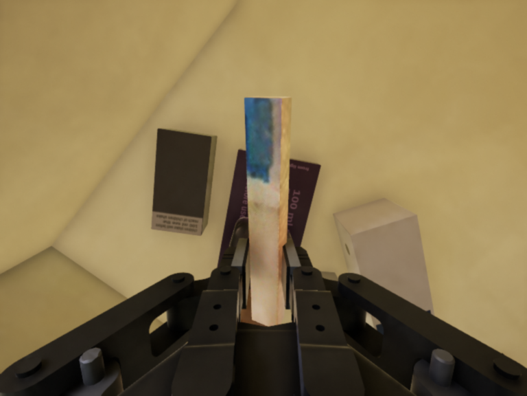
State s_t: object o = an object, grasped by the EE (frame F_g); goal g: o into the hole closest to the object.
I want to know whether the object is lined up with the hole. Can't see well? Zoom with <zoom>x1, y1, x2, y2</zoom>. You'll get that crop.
<zoom>200, 210, 360, 370</zoom>
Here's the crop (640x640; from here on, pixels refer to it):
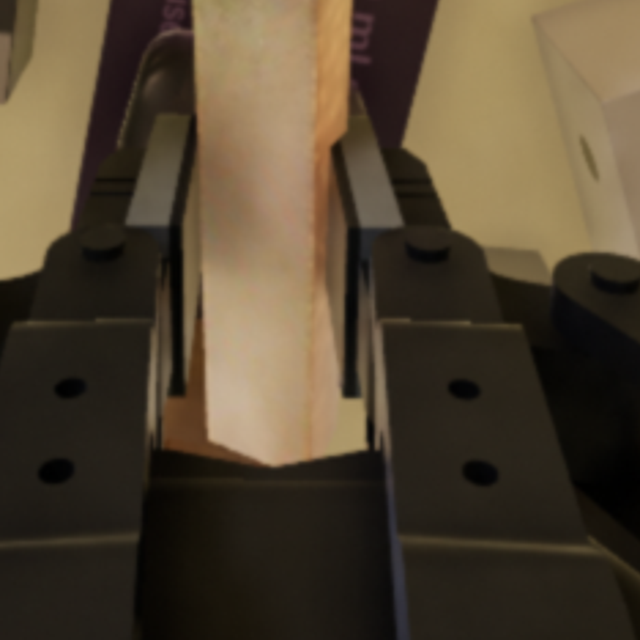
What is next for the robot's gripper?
Tilt the object's rear end 13° right and 13° to the far side, pivoting on its leading end. Turn it 26° counterclockwise, as seen from its rear end. Move the object 5.6 mm left and 7.8 mm to the near side. Then push it straight in.
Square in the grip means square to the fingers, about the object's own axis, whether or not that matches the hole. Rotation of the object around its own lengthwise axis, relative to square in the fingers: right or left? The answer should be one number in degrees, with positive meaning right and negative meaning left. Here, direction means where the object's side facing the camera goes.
-26
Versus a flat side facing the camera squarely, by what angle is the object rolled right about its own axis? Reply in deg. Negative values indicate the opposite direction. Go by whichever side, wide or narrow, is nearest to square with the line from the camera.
-25
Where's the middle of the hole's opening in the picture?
(221, 478)
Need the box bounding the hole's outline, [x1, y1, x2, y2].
[159, 436, 281, 523]
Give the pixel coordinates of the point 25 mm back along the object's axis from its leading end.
(273, 312)
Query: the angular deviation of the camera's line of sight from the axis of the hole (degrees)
50
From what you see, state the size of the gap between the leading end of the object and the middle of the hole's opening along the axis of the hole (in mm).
5.0
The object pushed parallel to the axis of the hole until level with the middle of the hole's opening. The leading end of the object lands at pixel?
(264, 459)
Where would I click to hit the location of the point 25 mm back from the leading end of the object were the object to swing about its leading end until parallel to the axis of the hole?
(316, 300)
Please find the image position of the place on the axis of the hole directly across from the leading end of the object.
(229, 452)
